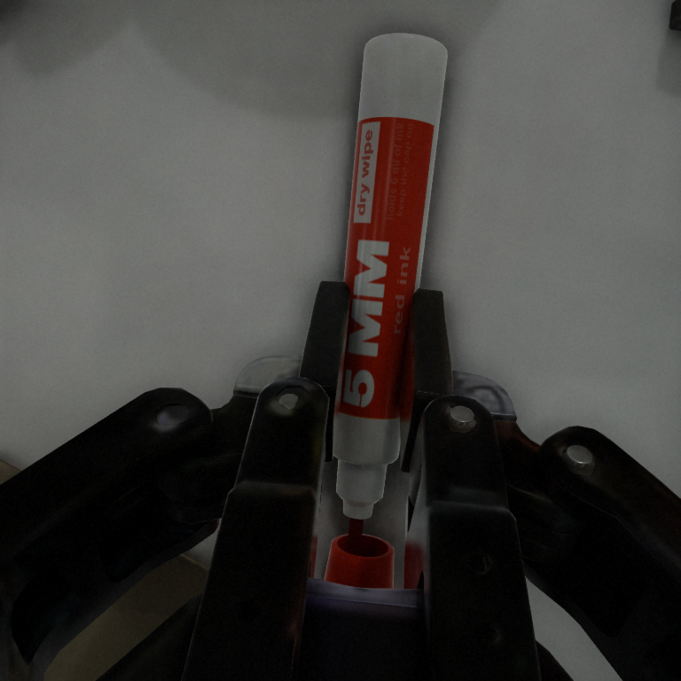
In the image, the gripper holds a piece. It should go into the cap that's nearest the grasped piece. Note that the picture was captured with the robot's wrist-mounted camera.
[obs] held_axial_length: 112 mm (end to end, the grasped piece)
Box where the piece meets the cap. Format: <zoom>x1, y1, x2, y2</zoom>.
<zoom>280, 390, 480, 590</zoom>
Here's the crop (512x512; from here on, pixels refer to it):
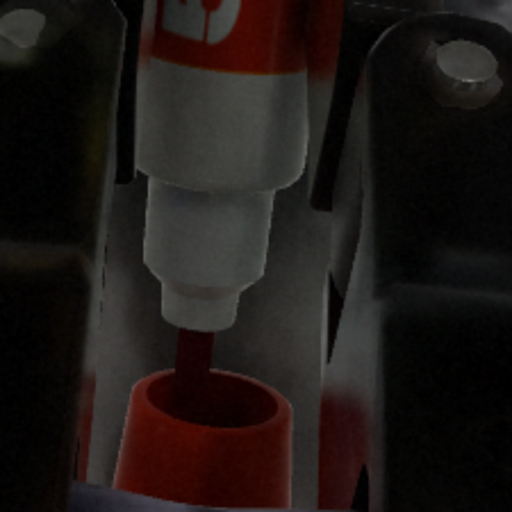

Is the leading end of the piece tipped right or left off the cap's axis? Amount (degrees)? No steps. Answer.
0°

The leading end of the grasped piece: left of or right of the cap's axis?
Left

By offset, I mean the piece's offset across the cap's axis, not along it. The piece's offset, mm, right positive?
-2 mm

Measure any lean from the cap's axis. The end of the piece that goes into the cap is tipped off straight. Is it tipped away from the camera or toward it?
away

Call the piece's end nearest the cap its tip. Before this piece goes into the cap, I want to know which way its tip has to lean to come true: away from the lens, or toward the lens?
Toward the lens

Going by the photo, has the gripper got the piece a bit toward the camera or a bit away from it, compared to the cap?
A bit away from the camera, 2 mm.

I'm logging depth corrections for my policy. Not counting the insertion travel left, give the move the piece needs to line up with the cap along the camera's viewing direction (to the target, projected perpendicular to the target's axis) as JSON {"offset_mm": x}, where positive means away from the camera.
{"offset_mm": -2}
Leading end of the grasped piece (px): [191, 379]
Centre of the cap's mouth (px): [211, 399]
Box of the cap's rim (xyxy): [146, 372, 277, 428]
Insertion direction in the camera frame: [-0.10, 0.99, 0.08]
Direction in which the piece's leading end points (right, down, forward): [-0.10, 0.99, 0.11]
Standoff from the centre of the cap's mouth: 1 mm
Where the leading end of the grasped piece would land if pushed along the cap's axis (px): [190, 389]
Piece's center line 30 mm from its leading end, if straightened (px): [224, 60]
